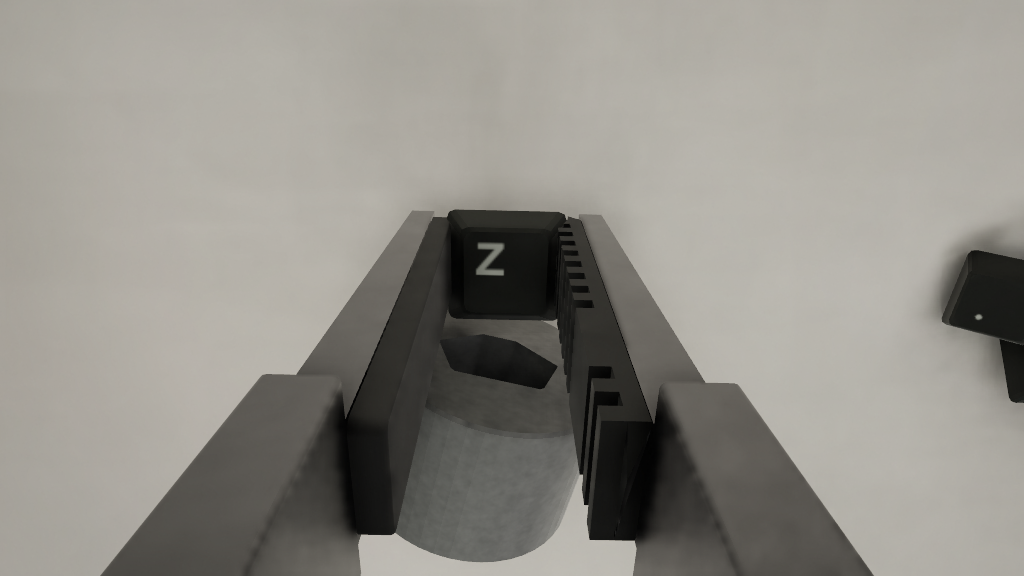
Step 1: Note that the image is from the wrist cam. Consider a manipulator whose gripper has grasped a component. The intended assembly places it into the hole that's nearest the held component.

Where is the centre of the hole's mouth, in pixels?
(498, 357)

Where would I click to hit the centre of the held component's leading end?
(504, 323)

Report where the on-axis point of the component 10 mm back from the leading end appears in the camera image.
(505, 265)

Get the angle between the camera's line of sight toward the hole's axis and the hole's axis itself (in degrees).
59 degrees

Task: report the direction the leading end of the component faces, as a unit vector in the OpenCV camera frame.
[-0.02, 0.92, 0.39]

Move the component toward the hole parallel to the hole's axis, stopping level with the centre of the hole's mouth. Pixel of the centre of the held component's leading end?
(500, 337)

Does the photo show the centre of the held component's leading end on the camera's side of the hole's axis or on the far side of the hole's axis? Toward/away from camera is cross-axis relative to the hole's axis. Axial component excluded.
far side

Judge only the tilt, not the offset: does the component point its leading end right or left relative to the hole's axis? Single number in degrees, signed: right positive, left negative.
13

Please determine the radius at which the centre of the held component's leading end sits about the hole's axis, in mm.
6.3 mm

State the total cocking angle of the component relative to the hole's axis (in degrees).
13 degrees
